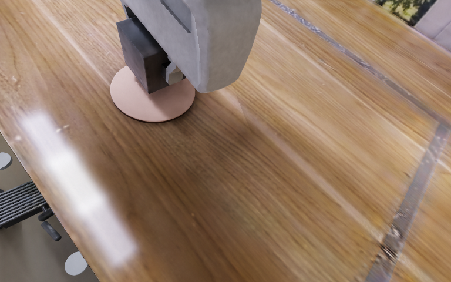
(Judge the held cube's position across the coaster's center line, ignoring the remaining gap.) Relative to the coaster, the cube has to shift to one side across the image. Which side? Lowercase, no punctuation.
left
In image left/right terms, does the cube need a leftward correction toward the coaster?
Yes
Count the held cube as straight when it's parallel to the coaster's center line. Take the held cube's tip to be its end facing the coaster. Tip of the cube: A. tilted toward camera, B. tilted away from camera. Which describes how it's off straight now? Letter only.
B
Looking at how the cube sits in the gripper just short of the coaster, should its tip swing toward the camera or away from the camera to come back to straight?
Its tip should swing 3.6° toward the camera.
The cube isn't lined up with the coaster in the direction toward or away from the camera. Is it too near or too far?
Too far
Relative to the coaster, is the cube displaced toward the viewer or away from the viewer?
Away from the viewer
